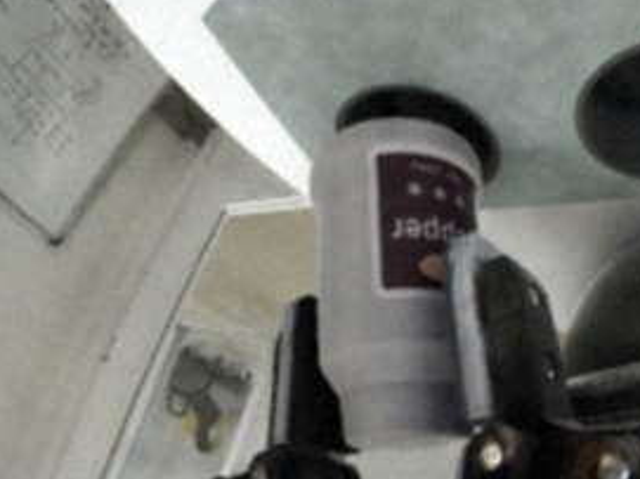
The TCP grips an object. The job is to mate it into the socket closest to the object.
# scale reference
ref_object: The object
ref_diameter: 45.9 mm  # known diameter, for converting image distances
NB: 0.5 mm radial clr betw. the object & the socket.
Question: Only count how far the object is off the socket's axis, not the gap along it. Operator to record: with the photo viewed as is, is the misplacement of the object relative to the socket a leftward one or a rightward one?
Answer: Leftward
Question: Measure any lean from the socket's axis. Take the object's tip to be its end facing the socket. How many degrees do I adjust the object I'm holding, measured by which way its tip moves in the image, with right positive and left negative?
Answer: 15.7°
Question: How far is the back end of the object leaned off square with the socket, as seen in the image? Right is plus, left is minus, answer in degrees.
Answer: 15.7°
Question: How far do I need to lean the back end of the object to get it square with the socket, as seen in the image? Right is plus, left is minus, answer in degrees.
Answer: -15.7°
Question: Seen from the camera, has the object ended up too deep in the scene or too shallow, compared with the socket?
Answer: Too shallow
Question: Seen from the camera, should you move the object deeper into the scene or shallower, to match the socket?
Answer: Deeper
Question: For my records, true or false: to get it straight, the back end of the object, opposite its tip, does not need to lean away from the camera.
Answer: False
